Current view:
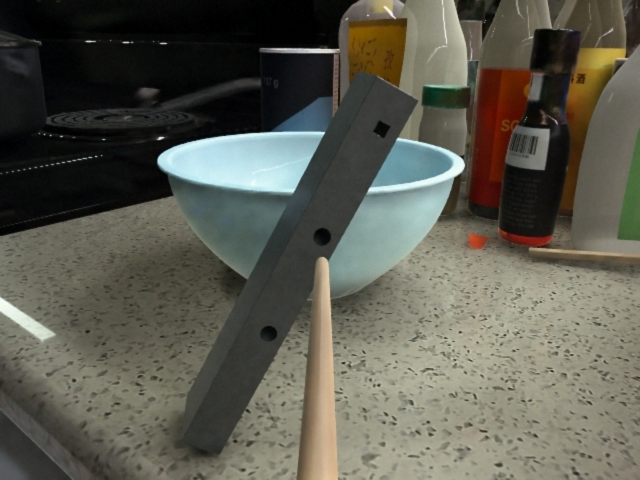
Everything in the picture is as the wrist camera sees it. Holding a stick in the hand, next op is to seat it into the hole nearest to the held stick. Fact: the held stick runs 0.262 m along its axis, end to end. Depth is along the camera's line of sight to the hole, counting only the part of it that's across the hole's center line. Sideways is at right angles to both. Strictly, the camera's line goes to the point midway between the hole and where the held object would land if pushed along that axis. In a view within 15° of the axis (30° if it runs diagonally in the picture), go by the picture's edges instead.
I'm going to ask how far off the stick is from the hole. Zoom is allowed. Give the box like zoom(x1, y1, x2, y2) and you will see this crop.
zoom(270, 200, 370, 300)
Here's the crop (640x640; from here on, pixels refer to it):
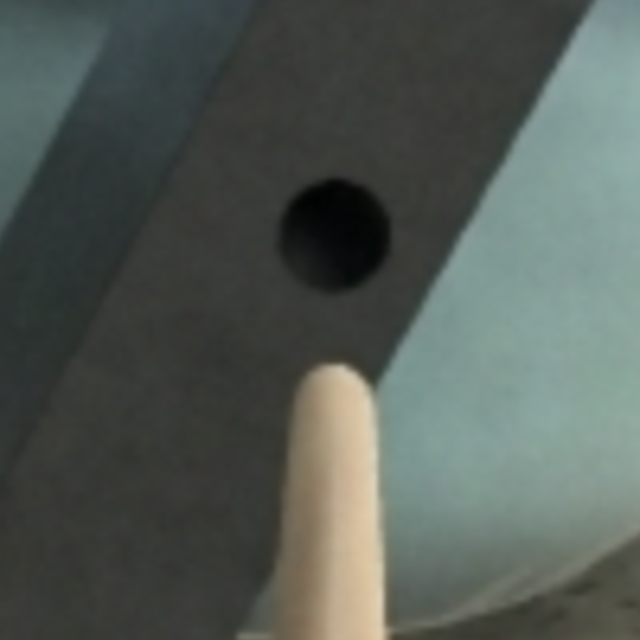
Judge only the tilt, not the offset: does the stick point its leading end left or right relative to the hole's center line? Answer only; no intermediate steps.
right
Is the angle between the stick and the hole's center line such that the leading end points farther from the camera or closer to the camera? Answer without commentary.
farther
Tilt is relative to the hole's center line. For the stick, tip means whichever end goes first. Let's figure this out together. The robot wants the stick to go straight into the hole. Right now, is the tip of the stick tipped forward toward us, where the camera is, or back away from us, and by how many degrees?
Back away from us, 4 degrees.
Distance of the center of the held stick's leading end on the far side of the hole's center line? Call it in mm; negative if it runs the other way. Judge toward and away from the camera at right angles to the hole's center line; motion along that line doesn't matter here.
-2.2
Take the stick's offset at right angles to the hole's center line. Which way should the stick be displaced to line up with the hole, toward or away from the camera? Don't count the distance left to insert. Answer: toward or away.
away
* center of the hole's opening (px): (334, 236)
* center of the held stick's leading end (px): (333, 389)
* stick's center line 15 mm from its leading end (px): (330, 521)
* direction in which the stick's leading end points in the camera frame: [0.01, -0.33, 0.94]
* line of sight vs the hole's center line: 21°
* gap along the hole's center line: 23.6 mm
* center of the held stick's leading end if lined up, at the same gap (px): (408, 405)
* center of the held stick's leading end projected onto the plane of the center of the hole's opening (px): (267, 221)
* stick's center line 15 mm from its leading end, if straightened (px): (385, 522)
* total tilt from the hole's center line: 9°
